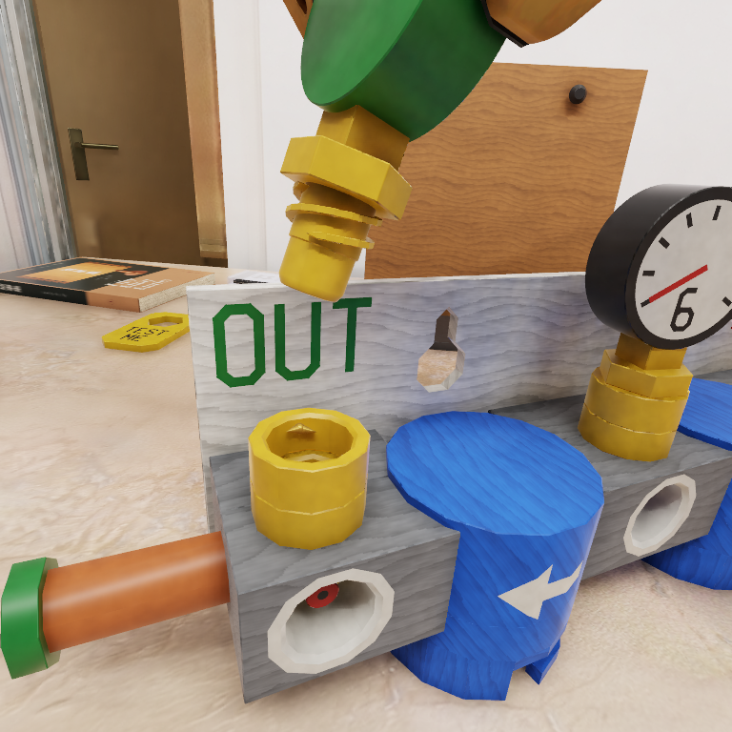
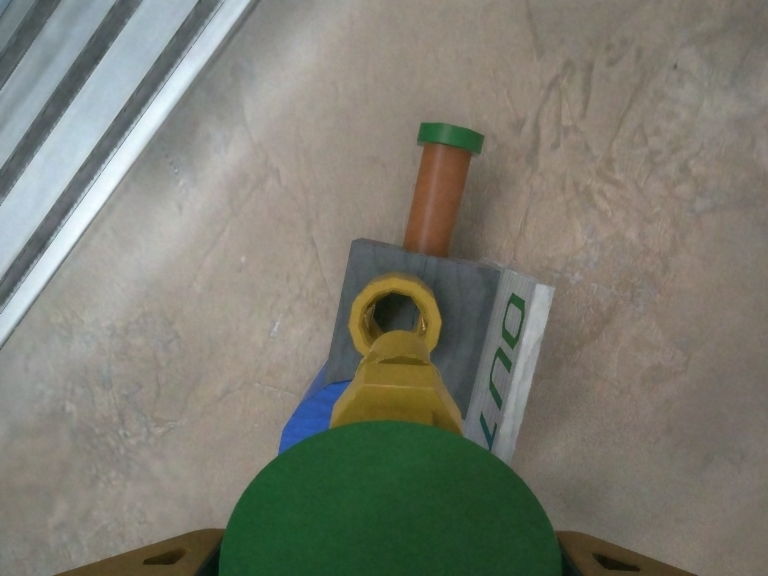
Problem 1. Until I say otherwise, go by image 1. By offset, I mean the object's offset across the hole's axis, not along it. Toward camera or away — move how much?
2.1 mm toward the camera.

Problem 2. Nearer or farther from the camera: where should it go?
nearer

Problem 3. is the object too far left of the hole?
yes

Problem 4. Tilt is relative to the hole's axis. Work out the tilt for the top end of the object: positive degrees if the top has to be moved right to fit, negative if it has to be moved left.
-18°

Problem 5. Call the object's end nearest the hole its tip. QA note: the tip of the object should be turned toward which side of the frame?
Right

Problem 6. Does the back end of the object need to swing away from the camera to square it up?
No
